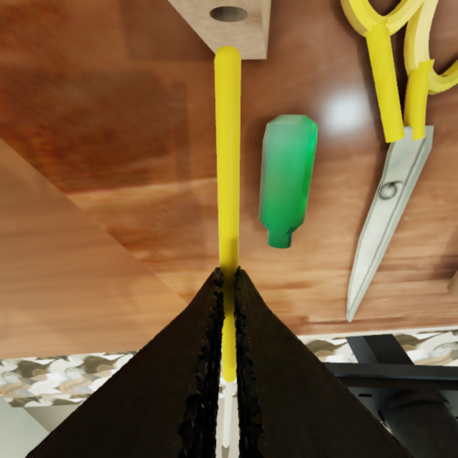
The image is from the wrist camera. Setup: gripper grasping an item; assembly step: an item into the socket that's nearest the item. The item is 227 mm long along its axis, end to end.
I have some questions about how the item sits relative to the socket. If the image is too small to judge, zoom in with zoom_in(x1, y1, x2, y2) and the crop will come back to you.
zoom_in(110, 0, 310, 200)
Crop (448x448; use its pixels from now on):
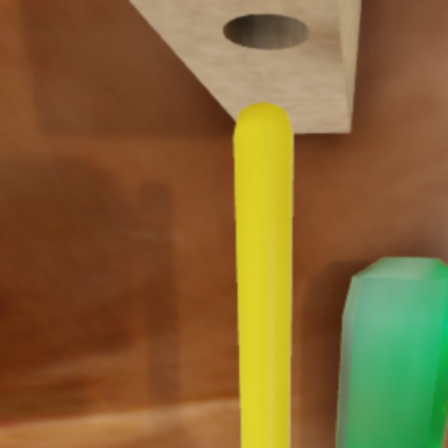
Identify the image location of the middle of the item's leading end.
(263, 107)
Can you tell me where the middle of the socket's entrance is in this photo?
(266, 33)
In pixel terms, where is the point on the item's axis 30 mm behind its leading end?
(262, 348)
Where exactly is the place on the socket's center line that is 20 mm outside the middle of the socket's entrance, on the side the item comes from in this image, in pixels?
(263, 215)
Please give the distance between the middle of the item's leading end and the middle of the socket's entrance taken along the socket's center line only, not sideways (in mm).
8.0 mm
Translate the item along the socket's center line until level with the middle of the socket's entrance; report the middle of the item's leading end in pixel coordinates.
(264, 26)
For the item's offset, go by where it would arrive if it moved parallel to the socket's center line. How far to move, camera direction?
2.1 mm away from the camera.
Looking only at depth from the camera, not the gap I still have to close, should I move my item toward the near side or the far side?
Toward the far side.
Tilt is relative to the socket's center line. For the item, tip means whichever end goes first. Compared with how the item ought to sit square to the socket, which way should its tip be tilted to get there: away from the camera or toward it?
Toward it
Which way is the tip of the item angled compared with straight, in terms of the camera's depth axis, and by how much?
Away from the camera, 5°
